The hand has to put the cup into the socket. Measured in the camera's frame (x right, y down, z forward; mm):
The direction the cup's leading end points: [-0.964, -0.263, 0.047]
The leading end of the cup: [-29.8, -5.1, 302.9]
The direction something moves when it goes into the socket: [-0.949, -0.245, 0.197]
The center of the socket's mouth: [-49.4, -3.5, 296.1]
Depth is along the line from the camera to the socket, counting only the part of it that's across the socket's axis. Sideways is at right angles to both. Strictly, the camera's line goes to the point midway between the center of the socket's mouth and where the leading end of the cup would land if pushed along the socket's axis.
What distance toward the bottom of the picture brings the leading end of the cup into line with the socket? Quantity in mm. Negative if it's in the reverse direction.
+7

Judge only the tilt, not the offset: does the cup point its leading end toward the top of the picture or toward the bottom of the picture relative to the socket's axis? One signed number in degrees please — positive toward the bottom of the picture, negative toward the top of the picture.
-1

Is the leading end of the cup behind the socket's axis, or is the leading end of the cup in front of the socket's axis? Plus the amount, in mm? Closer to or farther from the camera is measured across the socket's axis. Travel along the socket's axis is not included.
10 mm behind

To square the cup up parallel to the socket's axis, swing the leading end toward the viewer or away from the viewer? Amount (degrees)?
9° away
